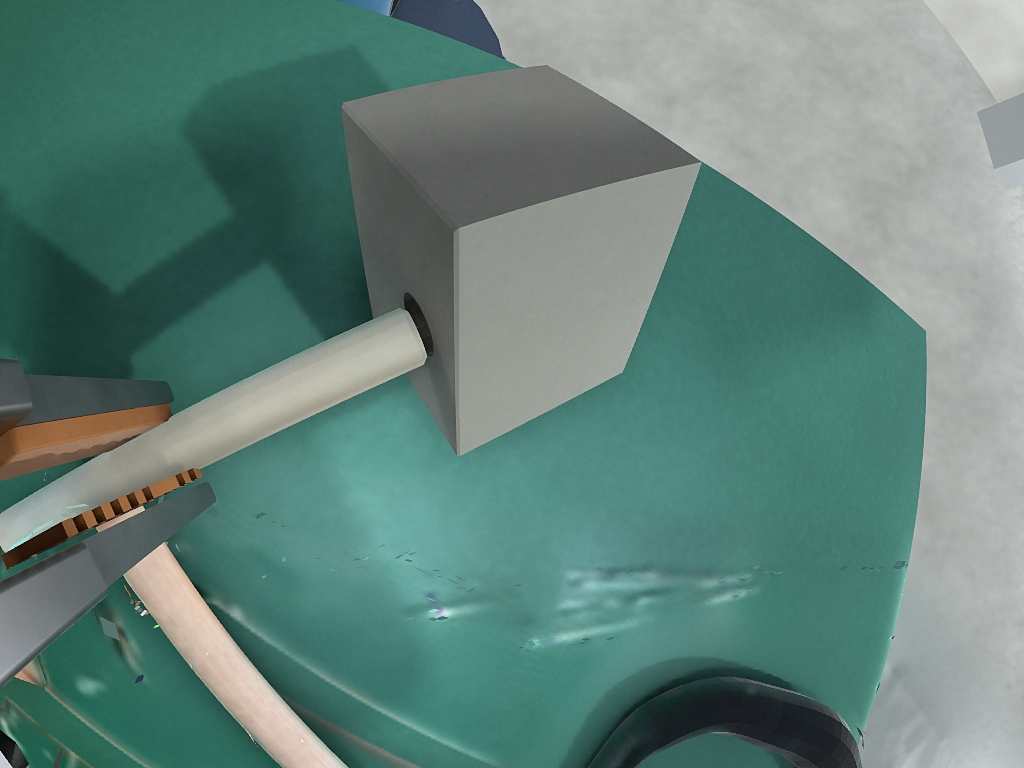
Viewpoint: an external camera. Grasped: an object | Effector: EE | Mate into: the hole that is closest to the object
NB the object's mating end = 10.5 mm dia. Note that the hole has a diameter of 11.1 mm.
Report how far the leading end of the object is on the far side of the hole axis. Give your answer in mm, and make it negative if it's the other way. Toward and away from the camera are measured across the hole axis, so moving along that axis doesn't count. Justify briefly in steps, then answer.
Leading end at (416, 333), hole at (418, 324)
Gap along the axis ≈ 1.5 mm
Pushed straight in, it lands at (424, 330)
Its miss has a component of 3.8 px to the near side
Scale that way ≈ 1.46 px/mm
Offset = 3.8 / 1.46 = 2.6 mm
Answer: -2.6
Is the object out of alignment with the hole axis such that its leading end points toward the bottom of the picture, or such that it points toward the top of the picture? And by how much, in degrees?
up, 1°
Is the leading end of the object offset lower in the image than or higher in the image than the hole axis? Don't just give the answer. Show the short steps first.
Leading end at (416, 333), hole at (418, 324)
Gap along the axis ≈ 1.5 mm
Pushed straight in, it lands at (424, 330)
Its miss has a component of 8.0 px toward the bottom of the picture
Scale that way ≈ 5.71 px/mm
Offset = 8.0 / 5.71 = 1.4 mm
Answer: lower
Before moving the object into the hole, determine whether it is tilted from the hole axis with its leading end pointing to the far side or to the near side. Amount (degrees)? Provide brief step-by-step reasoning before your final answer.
If it were straight, the object would be seen about 76° from end-on
It's seen about 85° from end-on
Its rear end leans 85 - 76 = 9° to the far side, so its leading end points to the near side
Answer: near side, 9°
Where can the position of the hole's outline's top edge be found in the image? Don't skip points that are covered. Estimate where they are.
(406, 294)
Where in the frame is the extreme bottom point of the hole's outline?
(430, 354)
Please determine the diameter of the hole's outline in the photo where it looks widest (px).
64 px
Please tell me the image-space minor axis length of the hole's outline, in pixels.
16 px
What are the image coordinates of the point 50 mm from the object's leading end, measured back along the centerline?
(167, 451)
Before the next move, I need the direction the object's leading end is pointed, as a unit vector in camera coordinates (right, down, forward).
[0.89, -0.41, 0.21]
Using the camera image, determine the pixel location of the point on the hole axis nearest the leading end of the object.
(410, 327)
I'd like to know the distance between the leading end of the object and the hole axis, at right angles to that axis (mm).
2.9 mm
